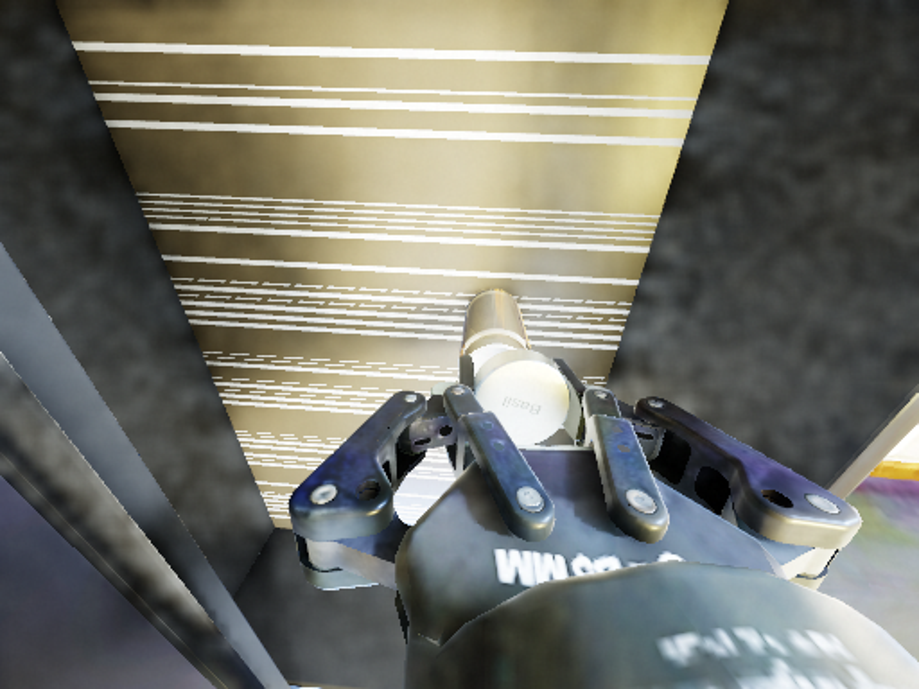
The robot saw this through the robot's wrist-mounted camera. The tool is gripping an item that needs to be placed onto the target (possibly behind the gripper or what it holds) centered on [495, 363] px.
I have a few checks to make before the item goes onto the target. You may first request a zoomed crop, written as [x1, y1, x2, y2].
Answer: [420, 280, 630, 490]
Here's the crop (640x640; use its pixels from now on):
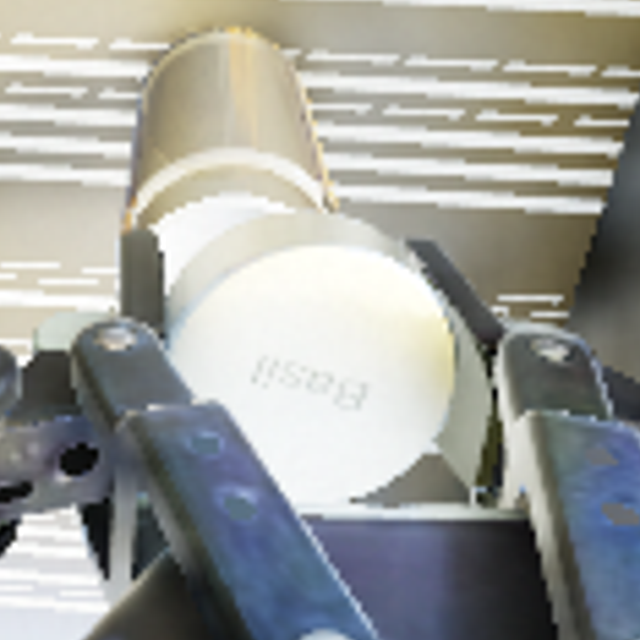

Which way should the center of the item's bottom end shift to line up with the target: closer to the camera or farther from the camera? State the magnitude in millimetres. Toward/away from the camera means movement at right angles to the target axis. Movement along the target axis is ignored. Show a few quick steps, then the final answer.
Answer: Leading end at (293, 339), target at (230, 255)
Gap along the axis ≈ 34.8 mm
Pushed straight on, it lands at (276, 229)
Its miss has a component of 21.4 px closer to the camera
Scale that way ≈ 4.42 px/mm
Offset = 21.4 / 4.42 = 4.8 mm
Answer: farther, 4.8 mm

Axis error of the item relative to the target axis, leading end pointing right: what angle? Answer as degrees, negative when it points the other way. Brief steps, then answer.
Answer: Leading end at (293, 339)
10 mm back along its center line: (304, 370)
If it were straight, that would be at (299, 379)
The difference has a component of 6.3 px right
At about 6.77 px/mm, that's 6.3 / 6.77 = 0.9 mm
Its back end leans asin(0.9 / 10) = 5° that way, so its leading end points left
Answer: -5

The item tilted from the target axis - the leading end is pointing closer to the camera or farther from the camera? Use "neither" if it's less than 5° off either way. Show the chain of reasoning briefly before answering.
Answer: If it were straight, the item would be seen about 37° from end-on
It's seen about 29° from end-on
Its back end leans 37 - 29 = 8° closer to the camera, so its leading end points farther from the camera
Answer: farther

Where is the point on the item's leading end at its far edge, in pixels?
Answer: (306, 456)

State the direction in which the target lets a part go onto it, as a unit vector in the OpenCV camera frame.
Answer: [0.07, -0.48, 0.88]
